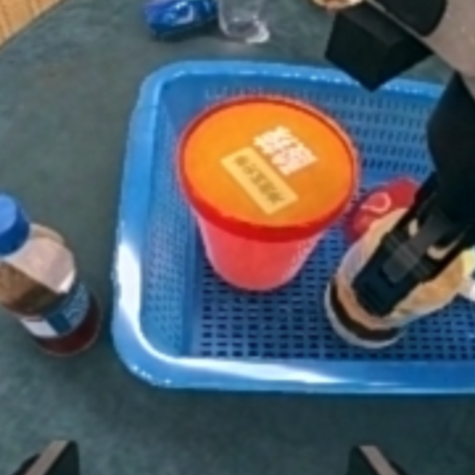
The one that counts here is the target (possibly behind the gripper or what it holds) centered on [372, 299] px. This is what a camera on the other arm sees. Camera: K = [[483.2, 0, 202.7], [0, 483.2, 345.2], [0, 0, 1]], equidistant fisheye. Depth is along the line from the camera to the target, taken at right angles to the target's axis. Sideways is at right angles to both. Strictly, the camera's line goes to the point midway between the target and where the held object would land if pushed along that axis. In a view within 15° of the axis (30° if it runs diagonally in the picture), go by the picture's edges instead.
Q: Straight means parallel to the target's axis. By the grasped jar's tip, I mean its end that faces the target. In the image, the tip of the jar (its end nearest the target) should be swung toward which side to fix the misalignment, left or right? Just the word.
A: right
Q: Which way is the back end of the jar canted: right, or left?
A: It's canted right.
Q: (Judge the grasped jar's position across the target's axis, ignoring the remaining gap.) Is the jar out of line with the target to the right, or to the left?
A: left
